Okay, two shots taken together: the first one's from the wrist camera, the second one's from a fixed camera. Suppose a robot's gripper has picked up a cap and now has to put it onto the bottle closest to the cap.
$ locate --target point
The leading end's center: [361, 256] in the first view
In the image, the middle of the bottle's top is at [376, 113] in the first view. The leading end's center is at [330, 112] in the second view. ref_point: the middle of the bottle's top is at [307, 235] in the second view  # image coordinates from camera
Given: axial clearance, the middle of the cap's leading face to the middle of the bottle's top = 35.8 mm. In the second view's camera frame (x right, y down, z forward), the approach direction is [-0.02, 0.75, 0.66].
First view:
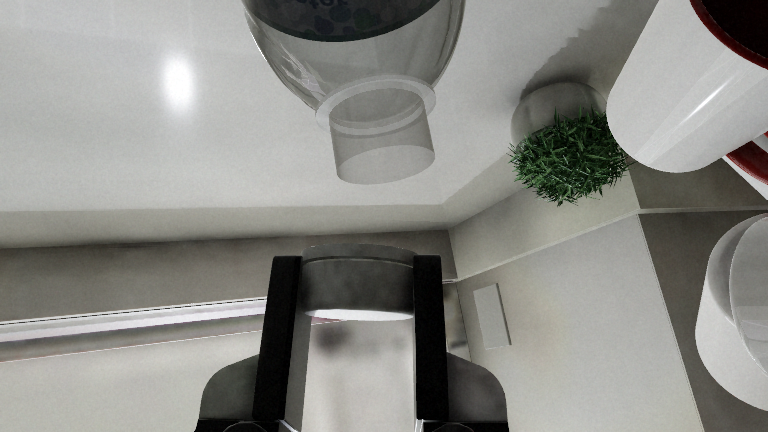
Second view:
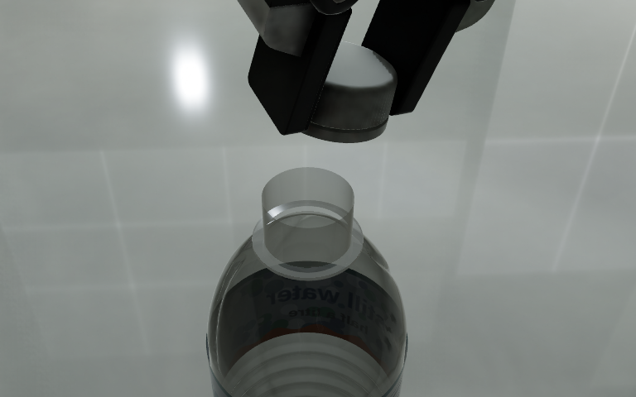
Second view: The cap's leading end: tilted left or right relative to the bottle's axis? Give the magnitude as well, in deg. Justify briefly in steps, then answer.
Leading end at [330, 112]
10 mm back along its center line: [338, 78]
If it were straight, that would be at [331, 80]
The difference has a component of 6.5 px right
At about 3.9 px/mm, that's 6.5 / 3.9 = 1.7 mm
Its rear end leans asin(1.7 / 10) = 10° that way, so its leading end points left
So: 10 degrees left
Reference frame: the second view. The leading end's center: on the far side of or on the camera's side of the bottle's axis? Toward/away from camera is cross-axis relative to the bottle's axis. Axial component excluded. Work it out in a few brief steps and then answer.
The second view: leading end at [330, 112], bottle at [307, 235]
The first view: leading end at [361, 256], bottle at [376, 113]
Let g be the gap along the axis, d the offset away from the second view's camera, and s the offset to the right in the second view
s ≈ 5.6 mm
In the second view it looks 32.6 mm out along the axis: 0.72 g + 0.69 d - 0.01 s = 32.6
In the first view it looks -10.2 mm across the axis (right is positive): -0.56 d - 0.83 s = -10.2
Solving: g = 35.9 mm, d = 9.9 mm
So: far side
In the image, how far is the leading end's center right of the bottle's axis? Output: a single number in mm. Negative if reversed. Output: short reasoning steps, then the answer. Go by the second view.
Leading end at [330, 112], bottle at [307, 235]
Gap along the axis ≈ 35.8 mm
Pushed straight on, it lands at [327, 212]
Its miss has a component of 19.0 px right
Scale that way ≈ 3.42 px/mm
Offset = 19.0 / 3.42 = 5.6 mm
So: 5.6
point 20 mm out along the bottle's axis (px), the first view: [389, 184]
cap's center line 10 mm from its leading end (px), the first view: [359, 295]
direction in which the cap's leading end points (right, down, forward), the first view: [0.03, -0.96, 0.27]
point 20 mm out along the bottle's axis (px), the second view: [308, 181]
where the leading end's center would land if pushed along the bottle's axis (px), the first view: [341, 128]
